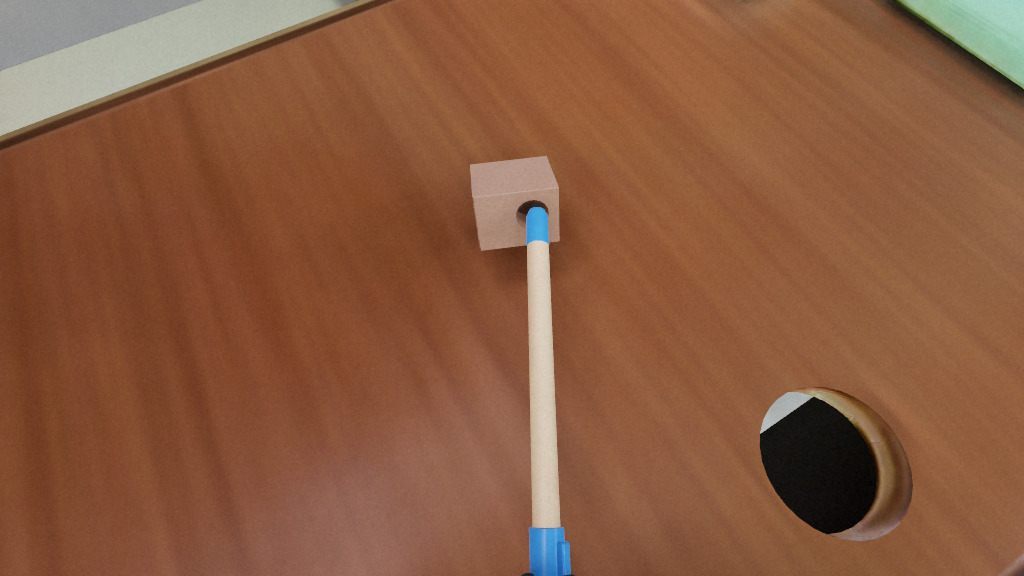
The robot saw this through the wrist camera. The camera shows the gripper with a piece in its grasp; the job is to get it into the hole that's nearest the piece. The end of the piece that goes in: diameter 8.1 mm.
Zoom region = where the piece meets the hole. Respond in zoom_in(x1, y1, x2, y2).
zoom_in(420, 90, 610, 280)
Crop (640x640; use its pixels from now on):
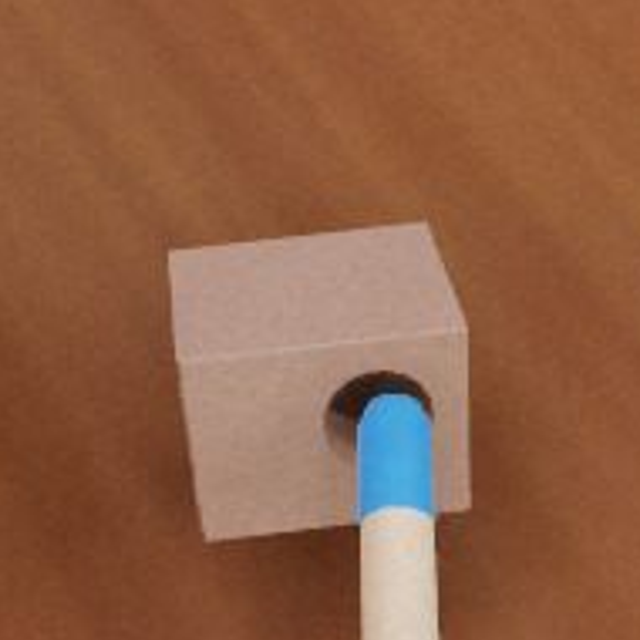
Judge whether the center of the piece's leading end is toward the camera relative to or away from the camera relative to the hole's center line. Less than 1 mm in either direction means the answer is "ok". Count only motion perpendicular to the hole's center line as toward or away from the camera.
Toward
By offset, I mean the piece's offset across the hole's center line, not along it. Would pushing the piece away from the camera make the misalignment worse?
No
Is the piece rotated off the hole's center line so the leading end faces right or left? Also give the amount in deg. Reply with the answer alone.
Right, 12°
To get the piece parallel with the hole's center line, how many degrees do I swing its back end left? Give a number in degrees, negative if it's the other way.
-12
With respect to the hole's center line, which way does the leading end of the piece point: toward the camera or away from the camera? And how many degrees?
Toward, 25°
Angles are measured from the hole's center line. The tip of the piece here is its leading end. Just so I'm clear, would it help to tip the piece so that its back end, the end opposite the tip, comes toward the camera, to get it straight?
Yes
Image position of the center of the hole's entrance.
(378, 421)
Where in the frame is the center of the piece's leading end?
(393, 408)
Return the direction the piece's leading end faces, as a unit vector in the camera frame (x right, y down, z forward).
[0.00, -0.91, 0.41]
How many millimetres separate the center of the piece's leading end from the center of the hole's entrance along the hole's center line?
14 mm
